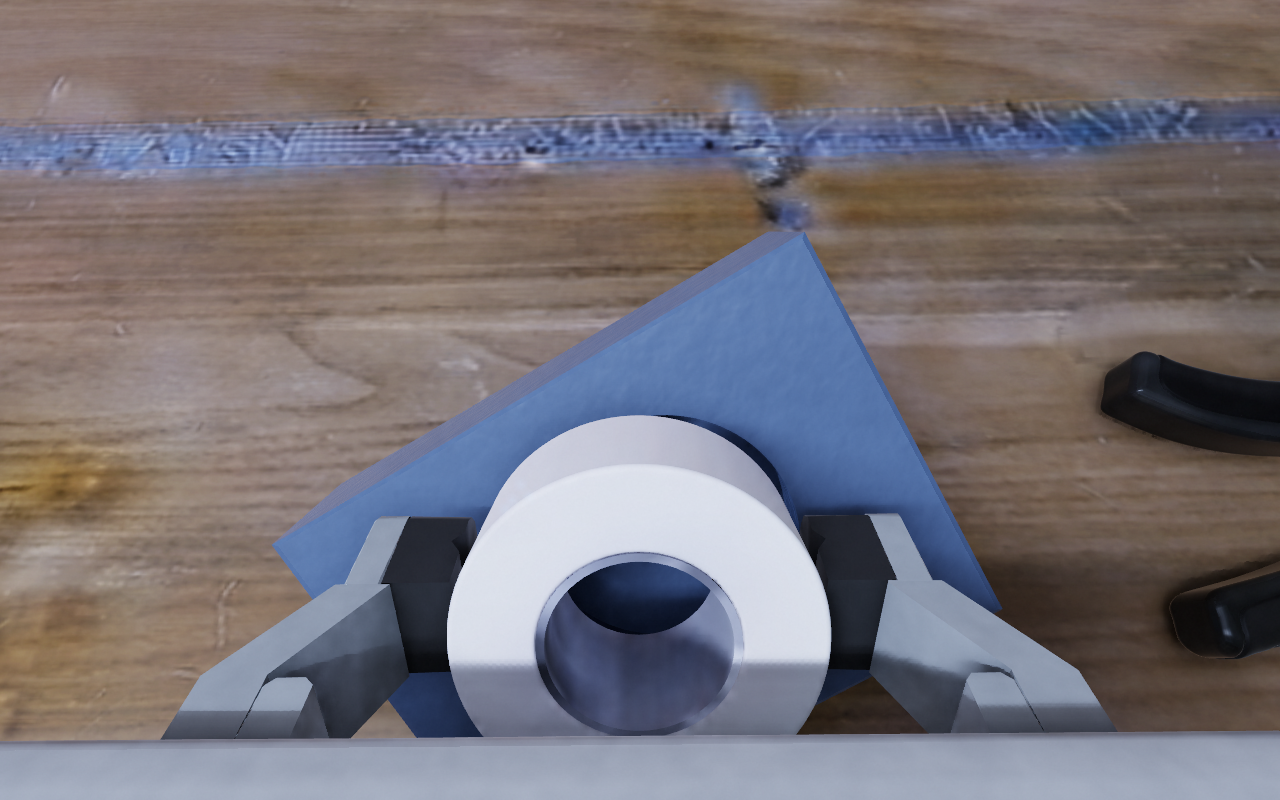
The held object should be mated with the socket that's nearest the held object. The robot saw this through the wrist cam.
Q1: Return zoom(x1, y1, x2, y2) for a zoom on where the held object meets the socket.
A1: zoom(410, 150, 1060, 800)
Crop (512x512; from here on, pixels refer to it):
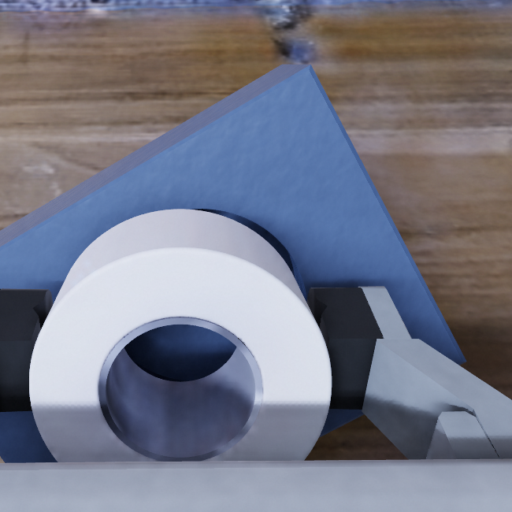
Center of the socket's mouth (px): (199, 314)
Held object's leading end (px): (180, 327)
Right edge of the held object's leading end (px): (303, 319)
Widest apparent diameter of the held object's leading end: 247 px
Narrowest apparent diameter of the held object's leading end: 225 px
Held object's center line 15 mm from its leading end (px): (180, 363)
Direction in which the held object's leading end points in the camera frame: [0.00, -0.25, 0.97]
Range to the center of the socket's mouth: 15.1 cm
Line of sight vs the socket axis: 24°
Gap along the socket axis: 20 mm
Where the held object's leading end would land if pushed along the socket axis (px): (179, 293)
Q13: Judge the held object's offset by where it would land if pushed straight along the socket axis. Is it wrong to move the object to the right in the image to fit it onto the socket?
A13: No
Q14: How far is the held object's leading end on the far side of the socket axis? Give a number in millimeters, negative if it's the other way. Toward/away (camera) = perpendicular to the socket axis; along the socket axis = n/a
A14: -6
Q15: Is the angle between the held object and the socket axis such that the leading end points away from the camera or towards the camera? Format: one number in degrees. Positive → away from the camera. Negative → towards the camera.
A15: -2
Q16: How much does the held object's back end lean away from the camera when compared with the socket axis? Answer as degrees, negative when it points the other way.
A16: +2
